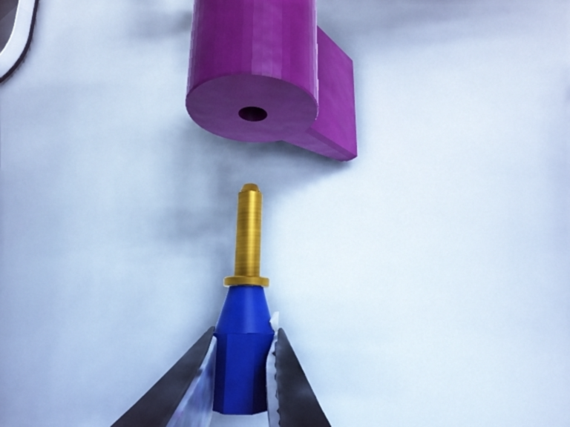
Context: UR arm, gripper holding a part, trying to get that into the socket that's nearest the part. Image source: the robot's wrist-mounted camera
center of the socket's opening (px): (252,114)
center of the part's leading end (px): (250,185)
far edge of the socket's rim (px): (252,121)
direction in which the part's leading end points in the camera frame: [0.01, -0.96, 0.27]
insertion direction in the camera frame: [0.00, -0.97, 0.25]
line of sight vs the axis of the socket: 60°
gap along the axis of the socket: 17.2 mm
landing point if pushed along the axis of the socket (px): (252,137)
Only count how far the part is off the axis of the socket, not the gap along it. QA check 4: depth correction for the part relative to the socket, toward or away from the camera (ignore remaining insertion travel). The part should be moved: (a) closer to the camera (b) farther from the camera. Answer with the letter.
a
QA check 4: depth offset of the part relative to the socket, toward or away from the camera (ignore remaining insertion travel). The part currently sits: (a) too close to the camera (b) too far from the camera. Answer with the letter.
b
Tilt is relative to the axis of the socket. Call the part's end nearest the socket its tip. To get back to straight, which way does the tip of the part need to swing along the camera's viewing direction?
Toward the camera
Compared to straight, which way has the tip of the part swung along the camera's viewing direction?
Away from the camera
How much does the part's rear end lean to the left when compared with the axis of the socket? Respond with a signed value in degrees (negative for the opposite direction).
1
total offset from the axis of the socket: 15.6 mm
